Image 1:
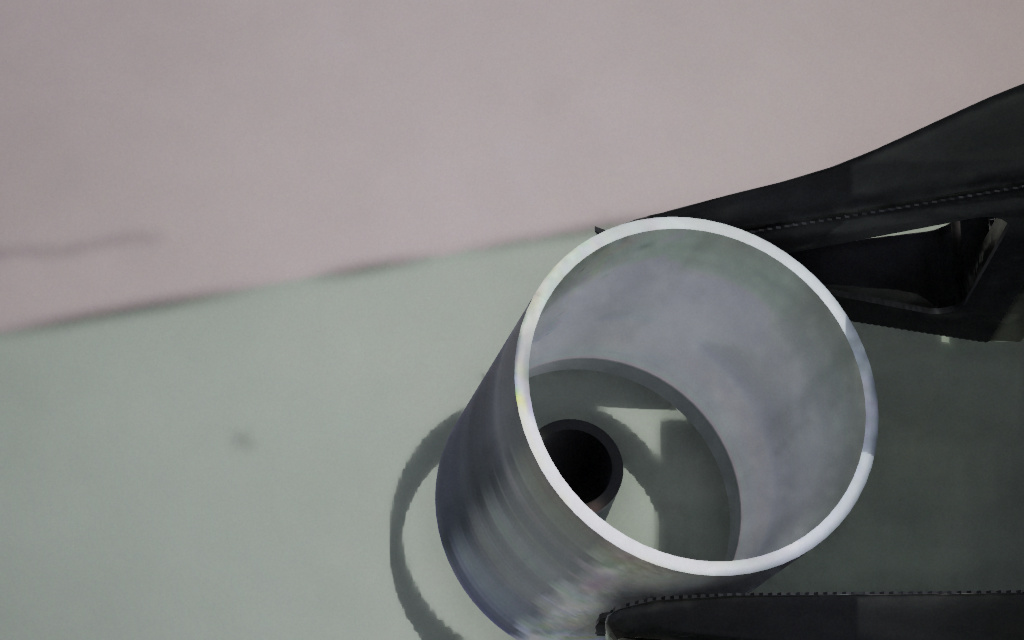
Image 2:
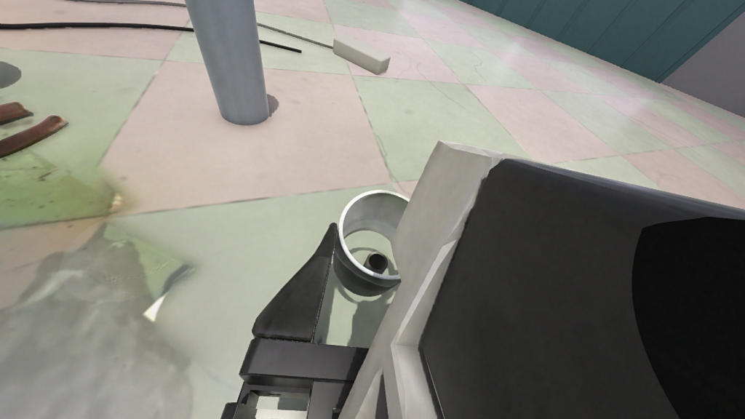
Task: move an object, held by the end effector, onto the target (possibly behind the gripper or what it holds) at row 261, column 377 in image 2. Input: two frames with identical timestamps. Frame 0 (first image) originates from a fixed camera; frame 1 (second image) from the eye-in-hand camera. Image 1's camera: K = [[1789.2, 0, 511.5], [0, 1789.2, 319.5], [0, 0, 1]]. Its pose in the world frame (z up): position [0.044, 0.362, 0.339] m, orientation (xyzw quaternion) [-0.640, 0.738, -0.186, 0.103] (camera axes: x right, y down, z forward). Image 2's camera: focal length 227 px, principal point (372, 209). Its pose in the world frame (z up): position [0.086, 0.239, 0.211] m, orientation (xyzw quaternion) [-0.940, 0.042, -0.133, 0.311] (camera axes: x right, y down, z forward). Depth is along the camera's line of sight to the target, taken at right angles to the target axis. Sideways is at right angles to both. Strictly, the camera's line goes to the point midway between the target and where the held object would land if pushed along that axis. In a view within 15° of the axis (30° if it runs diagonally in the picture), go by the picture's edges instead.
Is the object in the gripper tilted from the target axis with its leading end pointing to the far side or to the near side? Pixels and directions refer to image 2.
far side
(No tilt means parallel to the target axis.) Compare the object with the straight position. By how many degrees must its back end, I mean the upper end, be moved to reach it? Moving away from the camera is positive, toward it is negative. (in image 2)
+8°
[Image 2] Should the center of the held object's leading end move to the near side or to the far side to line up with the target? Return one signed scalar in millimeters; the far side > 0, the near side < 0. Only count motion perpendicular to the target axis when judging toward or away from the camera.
6.1
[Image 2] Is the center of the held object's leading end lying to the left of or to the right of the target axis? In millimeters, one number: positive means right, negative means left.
-7.1
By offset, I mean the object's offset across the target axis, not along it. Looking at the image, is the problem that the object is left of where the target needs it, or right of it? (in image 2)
It's left of it.
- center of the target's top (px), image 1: (572, 466)
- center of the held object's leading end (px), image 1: (590, 506)
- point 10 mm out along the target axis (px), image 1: (579, 447)
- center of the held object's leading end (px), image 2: (367, 260)
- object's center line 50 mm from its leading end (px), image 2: (383, 235)
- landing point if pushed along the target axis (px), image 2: (366, 263)
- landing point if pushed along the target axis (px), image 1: (586, 516)
